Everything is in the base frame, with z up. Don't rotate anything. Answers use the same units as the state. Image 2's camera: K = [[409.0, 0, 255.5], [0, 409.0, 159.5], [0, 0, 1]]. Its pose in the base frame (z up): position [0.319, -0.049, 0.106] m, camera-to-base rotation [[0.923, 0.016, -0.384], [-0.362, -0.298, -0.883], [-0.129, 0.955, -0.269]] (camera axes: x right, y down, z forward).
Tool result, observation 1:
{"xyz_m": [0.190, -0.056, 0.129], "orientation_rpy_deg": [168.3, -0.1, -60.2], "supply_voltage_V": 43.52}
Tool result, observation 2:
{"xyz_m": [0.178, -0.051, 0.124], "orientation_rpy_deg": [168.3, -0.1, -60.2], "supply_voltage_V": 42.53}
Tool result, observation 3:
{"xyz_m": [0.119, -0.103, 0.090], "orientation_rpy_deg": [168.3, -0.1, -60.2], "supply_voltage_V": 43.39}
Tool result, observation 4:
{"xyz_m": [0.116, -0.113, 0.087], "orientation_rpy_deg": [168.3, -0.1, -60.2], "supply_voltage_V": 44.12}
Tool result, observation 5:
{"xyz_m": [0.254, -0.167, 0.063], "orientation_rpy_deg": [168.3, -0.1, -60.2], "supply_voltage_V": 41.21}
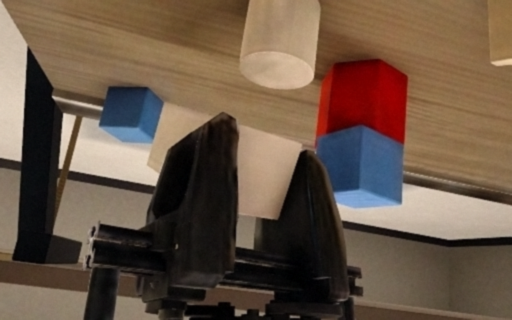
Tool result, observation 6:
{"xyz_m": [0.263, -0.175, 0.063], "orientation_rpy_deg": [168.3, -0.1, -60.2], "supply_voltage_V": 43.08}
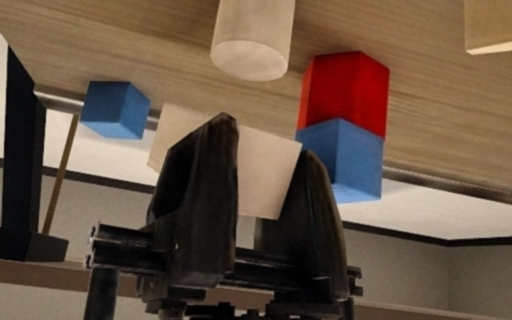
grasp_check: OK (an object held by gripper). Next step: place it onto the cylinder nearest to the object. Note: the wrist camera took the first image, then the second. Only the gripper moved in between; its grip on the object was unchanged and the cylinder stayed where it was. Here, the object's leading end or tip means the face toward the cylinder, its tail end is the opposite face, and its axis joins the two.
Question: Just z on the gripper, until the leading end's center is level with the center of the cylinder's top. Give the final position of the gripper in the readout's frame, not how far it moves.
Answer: [0.263, -0.175, 0.044]
